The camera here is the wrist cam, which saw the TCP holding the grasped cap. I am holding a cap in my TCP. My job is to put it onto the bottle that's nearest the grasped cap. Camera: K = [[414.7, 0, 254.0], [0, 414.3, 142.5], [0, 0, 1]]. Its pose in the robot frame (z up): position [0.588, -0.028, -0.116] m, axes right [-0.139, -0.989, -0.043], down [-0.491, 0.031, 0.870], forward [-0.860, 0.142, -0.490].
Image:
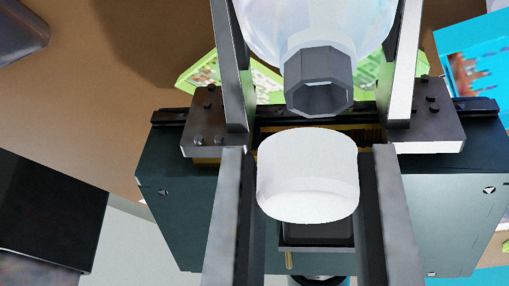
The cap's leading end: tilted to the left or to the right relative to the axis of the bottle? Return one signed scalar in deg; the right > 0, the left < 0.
0

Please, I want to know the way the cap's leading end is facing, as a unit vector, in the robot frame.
[-0.01, 0.01, -1.00]

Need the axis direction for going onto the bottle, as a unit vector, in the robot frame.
[0.00, 0.00, -1.00]

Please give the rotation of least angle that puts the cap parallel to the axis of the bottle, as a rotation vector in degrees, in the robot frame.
[0, -1, 0]
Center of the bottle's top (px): [318, 99]
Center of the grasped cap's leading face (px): [306, 153]
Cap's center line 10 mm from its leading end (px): [308, 195]
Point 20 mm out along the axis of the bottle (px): [322, 175]
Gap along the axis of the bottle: 14 mm
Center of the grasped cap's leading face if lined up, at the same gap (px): [321, 152]
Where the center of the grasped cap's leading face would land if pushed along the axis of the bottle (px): [305, 100]
